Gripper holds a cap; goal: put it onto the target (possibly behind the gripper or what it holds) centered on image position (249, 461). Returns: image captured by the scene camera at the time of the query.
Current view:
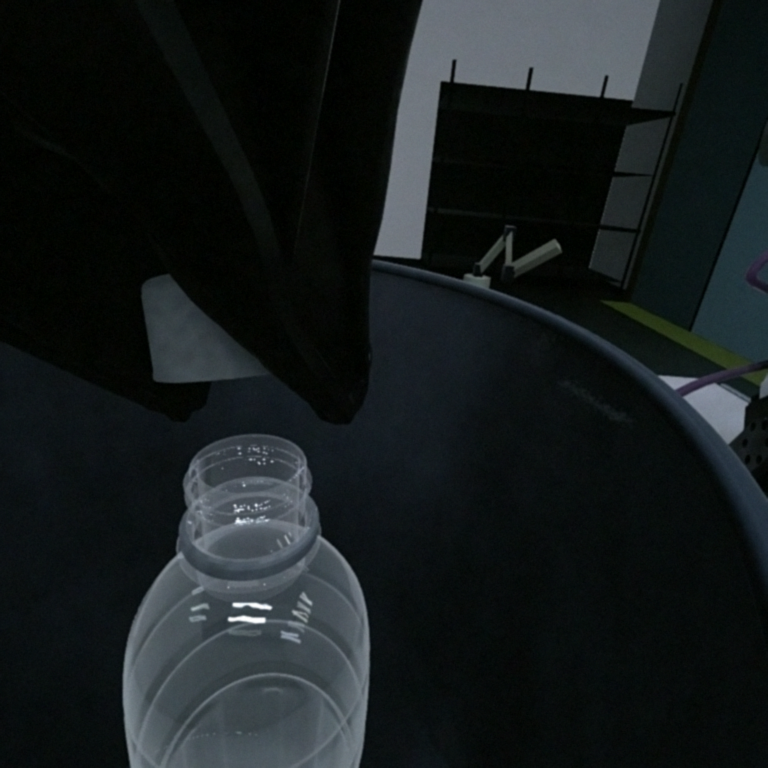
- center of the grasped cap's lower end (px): (247, 367)
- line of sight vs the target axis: 57°
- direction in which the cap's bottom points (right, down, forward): [0.09, 0.98, 0.15]
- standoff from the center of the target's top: 25.6 mm
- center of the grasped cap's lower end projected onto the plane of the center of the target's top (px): (252, 483)
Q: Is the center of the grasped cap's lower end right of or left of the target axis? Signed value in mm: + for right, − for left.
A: 0.3
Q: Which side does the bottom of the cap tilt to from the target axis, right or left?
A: right
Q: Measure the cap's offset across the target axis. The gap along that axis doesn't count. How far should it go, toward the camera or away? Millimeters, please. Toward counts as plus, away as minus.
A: -8.1 mm
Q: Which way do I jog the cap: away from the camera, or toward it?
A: away
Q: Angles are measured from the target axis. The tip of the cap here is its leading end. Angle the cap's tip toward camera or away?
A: away
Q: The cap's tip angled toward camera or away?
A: toward
